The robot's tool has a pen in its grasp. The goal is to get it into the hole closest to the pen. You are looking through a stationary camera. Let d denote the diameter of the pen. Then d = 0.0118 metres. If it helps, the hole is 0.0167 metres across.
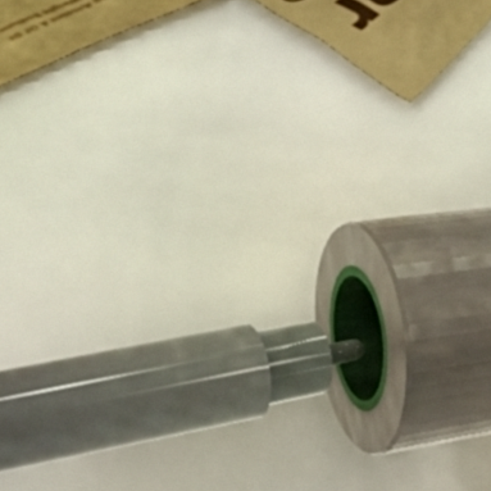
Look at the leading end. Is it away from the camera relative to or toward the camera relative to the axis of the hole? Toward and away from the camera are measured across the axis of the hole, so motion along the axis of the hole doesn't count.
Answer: Toward
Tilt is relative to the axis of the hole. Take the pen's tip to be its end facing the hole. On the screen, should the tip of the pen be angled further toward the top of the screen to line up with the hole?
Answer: No
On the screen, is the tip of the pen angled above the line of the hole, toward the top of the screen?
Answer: Yes
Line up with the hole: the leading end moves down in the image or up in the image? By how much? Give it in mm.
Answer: Up, 1.4 mm
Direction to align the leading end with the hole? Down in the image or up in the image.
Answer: Up
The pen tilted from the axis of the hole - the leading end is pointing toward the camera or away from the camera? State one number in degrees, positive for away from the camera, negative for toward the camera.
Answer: 2
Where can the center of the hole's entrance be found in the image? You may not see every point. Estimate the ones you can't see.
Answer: [357, 338]
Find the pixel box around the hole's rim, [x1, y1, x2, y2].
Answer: [333, 275, 383, 400]
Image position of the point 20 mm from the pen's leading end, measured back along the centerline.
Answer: [217, 377]
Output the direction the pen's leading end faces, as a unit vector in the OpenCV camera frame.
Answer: [0.84, -0.09, 0.54]
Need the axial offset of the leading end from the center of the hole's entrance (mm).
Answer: 0.9 mm
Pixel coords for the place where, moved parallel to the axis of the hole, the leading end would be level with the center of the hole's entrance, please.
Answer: [370, 346]
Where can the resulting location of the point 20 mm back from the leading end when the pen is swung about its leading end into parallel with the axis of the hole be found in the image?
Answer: [215, 370]
